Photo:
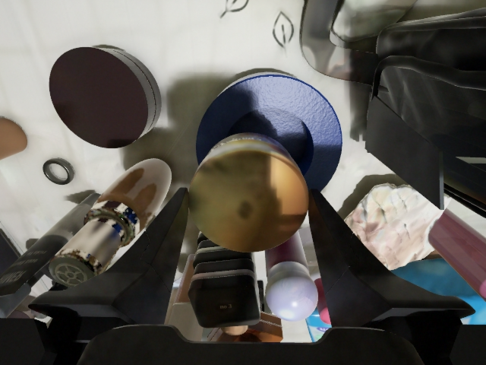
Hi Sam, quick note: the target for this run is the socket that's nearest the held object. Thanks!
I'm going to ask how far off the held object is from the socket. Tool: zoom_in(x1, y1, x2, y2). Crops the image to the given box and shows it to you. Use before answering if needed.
zoom_in(150, 70, 350, 270)
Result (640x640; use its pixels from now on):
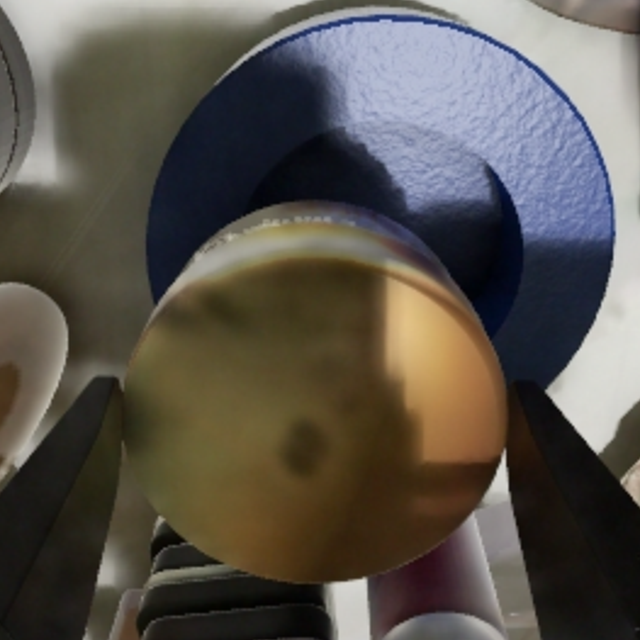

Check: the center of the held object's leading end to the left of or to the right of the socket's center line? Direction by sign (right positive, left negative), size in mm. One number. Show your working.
Leading end at (314, 348), socket at (377, 268)
Gap along the axis ≈ 24.8 mm
Pushed straight in, it lands at (315, 305)
Its miss has a component of 64.6 px left
Scale that way ≈ 3.97 px/mm
Offset = 64.6 / 3.97 = 16.3 mm
Answer: -16.3

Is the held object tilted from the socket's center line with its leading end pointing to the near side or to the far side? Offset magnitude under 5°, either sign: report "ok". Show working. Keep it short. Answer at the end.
If it were straight, the held object would be seen about 26° from end-on
It's seen about 24° from end-on
Its back end leans 26 - 24 = 2° to the near side, so its leading end points to the far side
Answer: ok

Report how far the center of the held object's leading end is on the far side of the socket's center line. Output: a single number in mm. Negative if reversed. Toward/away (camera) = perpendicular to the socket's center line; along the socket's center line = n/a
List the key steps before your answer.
Leading end at (314, 348), socket at (377, 268)
Gap along the axis ≈ 24.8 mm
Pushed straight in, it lands at (315, 305)
Its miss has a component of 31.2 px to the far side
Scale that way ≈ 3.69 px/mm
Offset = 31.2 / 3.69 = 8.5 mm
Answer: 8.5
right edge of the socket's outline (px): (523, 257)
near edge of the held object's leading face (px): (300, 199)
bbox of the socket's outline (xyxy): [233, 120, 523, 393]
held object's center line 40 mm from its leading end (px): (313, 440)
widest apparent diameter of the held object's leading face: 301 px
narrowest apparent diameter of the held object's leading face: 274 px
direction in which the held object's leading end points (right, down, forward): [0.02, -0.43, 0.90]
